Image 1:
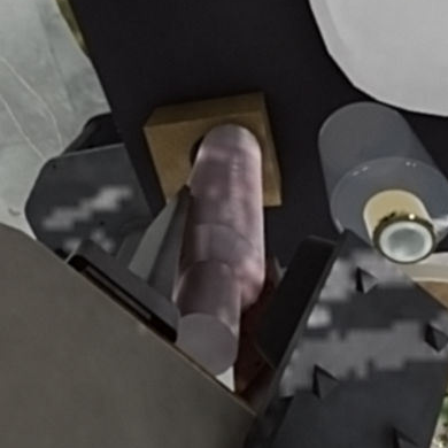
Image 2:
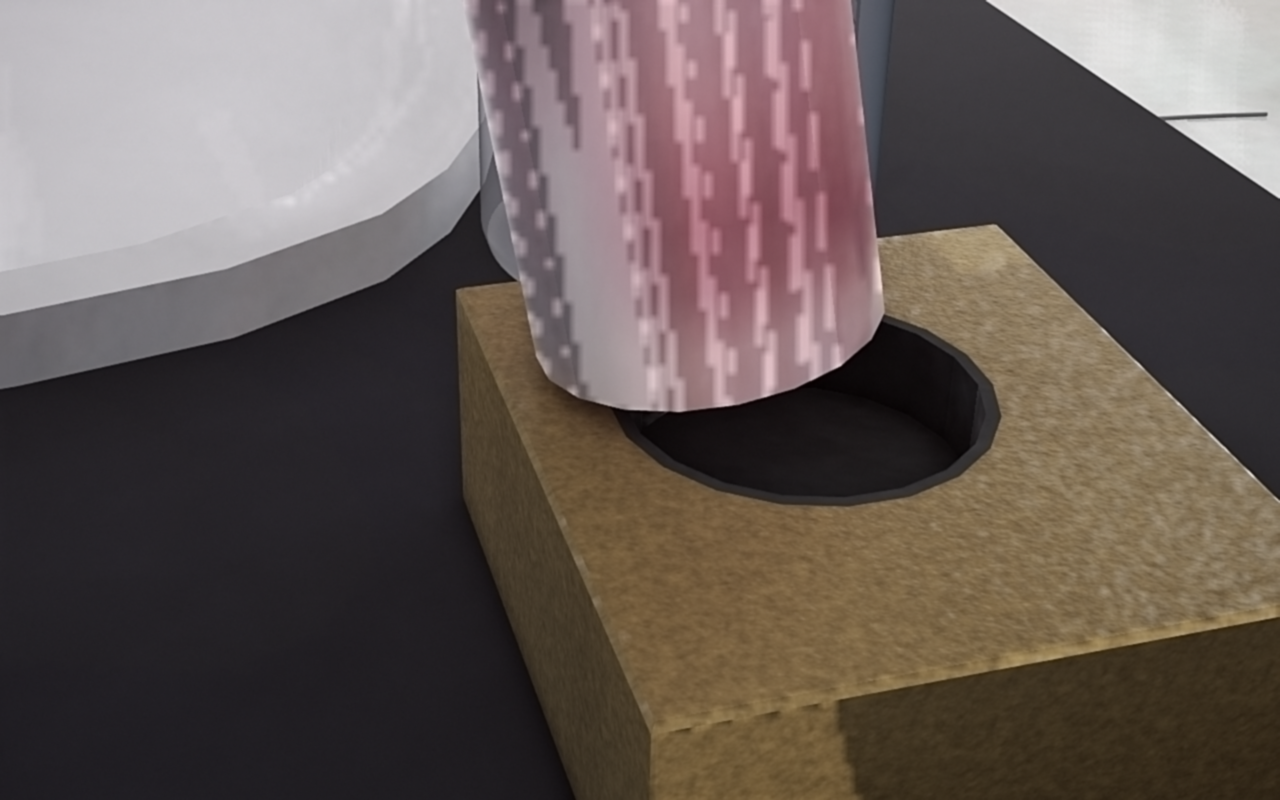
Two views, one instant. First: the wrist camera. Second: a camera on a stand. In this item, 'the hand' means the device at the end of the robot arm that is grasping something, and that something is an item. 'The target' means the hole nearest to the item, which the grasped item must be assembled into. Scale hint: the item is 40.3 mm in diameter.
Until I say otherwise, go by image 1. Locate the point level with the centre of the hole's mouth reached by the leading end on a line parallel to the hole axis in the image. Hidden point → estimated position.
[231, 148]
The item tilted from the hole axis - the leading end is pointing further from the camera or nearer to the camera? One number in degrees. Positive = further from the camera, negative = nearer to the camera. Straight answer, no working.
11
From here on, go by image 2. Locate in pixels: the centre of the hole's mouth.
[803, 393]
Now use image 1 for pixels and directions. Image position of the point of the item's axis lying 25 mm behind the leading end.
[227, 169]
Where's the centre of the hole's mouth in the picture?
[220, 160]
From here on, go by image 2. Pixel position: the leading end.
[708, 321]
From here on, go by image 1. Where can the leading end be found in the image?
[230, 152]
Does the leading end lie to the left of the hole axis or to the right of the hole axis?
Right
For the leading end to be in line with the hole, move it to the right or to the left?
Left
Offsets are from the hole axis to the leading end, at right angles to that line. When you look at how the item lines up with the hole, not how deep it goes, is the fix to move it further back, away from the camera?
Yes
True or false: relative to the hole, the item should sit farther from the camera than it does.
True
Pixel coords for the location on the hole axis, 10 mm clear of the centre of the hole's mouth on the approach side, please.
[218, 169]
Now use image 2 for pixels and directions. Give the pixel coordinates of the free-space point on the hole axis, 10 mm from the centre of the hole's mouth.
[809, 317]
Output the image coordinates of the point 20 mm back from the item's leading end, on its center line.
[683, 162]
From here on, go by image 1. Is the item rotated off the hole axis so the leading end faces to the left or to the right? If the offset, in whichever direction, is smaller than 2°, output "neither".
neither
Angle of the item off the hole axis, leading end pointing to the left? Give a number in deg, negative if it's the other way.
1
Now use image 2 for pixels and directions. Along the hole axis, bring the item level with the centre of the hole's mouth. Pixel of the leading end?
[706, 361]
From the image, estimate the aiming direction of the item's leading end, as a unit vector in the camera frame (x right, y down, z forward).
[0.16, 0.86, 0.48]
